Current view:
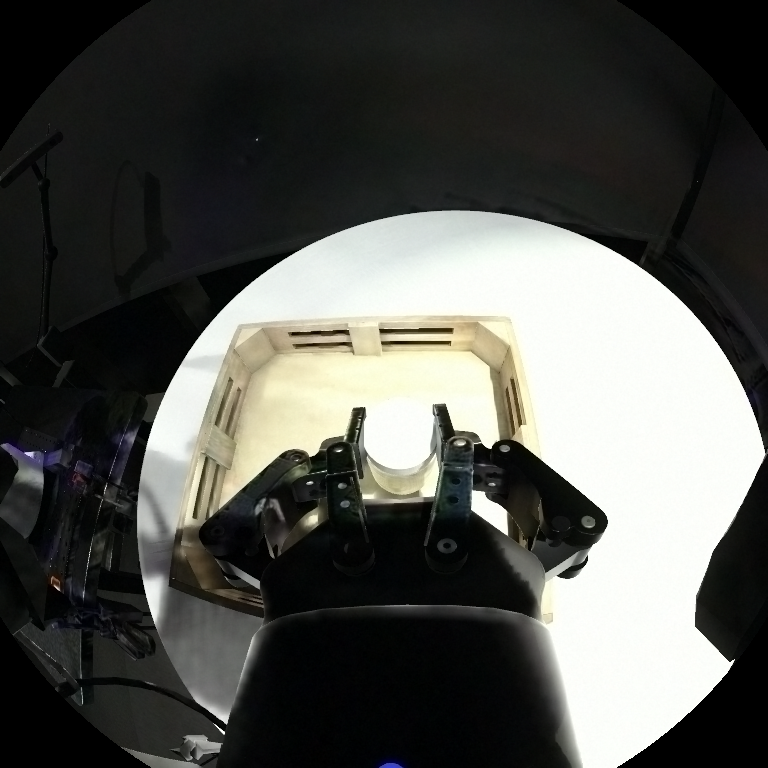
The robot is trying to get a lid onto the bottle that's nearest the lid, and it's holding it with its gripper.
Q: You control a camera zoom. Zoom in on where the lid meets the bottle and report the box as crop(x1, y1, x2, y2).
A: crop(330, 400, 500, 570)
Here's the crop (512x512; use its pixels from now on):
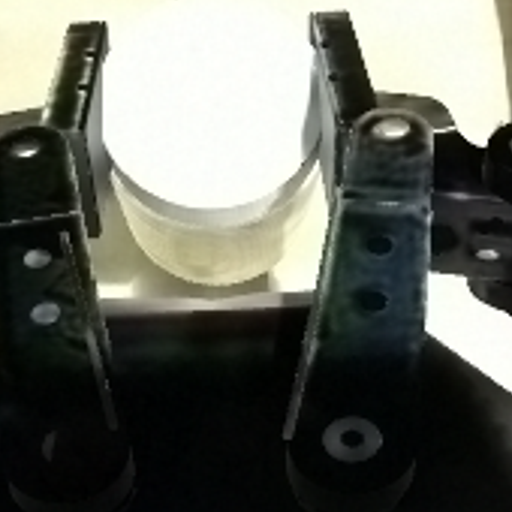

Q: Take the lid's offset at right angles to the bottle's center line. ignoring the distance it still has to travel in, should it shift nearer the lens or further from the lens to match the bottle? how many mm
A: further from the lens, 20.8 mm

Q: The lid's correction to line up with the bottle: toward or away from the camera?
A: Away

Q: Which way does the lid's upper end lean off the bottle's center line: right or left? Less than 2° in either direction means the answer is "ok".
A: ok
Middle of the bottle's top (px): [209, 61]
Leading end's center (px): [212, 119]
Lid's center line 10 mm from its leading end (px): [210, 98]
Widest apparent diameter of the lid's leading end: 223 px
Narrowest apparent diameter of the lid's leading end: 206 px
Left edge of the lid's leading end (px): [101, 128]
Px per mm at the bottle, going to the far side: 4.3
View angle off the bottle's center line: 26°
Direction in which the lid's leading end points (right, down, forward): [0.08, 0.52, 0.85]
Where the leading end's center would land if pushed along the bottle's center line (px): [216, 155]
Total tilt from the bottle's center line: 1°
